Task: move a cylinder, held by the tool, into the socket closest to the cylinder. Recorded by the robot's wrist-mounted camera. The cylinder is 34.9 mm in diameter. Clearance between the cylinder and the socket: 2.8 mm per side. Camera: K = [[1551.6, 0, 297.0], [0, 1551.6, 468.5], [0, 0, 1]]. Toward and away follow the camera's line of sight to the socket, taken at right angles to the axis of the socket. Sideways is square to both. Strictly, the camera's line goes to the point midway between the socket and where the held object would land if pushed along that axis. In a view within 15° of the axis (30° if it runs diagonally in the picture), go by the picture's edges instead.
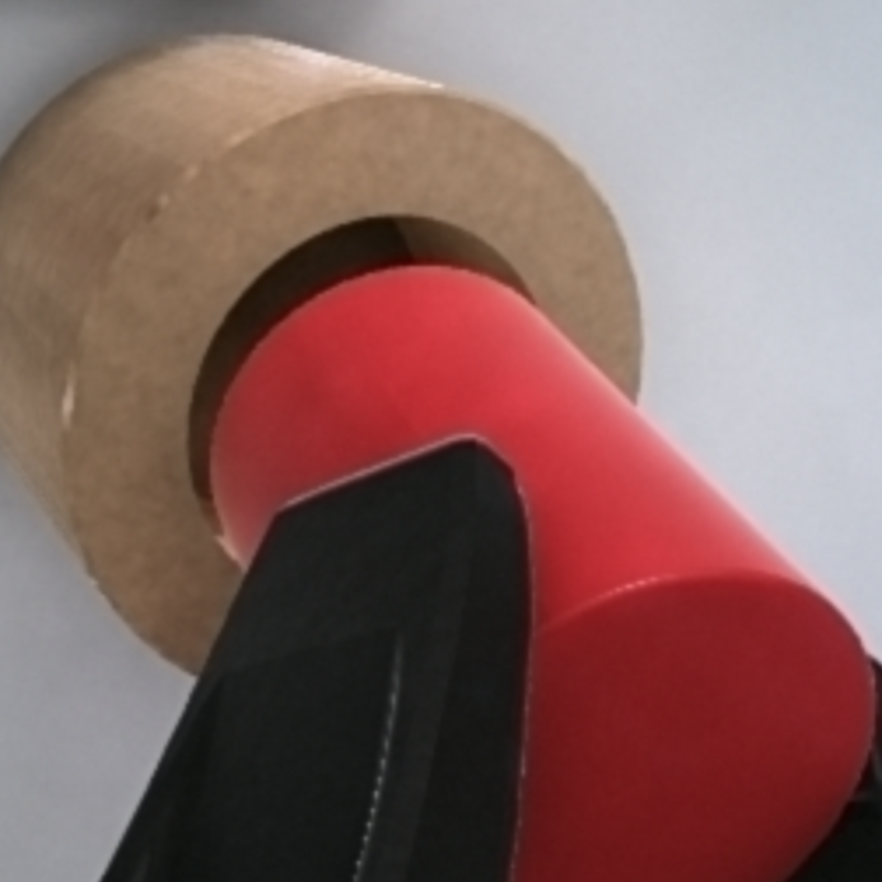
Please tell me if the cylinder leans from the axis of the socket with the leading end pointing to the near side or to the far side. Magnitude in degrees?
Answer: far side, 1 deg
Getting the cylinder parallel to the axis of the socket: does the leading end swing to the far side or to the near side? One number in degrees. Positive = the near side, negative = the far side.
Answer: 1
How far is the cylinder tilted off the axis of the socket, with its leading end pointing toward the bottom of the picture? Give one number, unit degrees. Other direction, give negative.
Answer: -11
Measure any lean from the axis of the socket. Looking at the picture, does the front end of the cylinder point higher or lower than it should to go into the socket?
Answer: higher
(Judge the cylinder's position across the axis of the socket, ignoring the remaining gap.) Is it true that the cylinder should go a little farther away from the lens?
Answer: Yes
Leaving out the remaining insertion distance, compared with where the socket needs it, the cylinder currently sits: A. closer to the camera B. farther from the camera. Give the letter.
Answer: A
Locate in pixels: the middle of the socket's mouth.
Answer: (377, 415)
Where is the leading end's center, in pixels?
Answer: (394, 441)
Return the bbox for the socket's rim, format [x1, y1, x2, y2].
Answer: [188, 214, 549, 600]
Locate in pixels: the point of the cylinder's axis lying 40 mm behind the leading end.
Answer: (583, 711)
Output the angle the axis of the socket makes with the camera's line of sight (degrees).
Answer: 33 deg
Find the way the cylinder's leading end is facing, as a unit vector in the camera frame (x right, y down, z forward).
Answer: [-0.28, -0.49, 0.83]
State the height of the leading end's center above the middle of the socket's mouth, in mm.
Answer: 13 mm
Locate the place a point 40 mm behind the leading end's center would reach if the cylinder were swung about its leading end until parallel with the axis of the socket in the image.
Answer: (659, 629)
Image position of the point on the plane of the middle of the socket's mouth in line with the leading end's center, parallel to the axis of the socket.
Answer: (335, 399)
